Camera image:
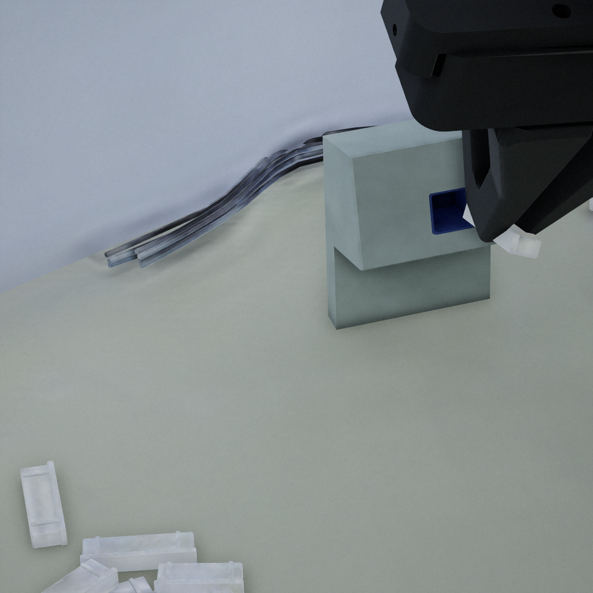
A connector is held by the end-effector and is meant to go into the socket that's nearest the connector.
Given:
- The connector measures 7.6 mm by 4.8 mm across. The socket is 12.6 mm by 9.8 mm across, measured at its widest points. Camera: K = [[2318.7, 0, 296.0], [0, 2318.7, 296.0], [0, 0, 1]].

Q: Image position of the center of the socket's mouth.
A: [456, 209]

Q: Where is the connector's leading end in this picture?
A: [478, 211]

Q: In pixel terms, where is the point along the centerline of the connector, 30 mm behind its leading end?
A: [524, 245]

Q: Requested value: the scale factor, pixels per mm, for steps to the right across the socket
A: 3.8

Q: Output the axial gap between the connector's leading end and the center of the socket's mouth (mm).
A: 7.1 mm

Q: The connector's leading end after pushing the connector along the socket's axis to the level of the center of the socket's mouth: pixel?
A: [468, 204]

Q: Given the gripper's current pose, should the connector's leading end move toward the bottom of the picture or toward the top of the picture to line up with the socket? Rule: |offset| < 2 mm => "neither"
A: neither

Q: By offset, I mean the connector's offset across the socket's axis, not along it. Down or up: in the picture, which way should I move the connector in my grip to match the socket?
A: down

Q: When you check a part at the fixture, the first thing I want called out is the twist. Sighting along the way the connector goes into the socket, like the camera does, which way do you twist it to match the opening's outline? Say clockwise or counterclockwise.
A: counterclockwise

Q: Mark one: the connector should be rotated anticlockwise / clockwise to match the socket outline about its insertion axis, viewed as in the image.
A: anticlockwise

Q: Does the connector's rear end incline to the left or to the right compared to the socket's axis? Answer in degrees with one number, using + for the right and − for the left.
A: 0

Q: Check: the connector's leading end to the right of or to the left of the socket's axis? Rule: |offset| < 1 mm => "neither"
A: Right

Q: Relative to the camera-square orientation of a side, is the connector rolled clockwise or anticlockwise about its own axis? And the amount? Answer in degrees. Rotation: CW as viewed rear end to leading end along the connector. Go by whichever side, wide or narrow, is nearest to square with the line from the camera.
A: Anticlockwise, 22°

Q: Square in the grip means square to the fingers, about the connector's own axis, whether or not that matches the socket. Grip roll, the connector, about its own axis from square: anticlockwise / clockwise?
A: Clockwise
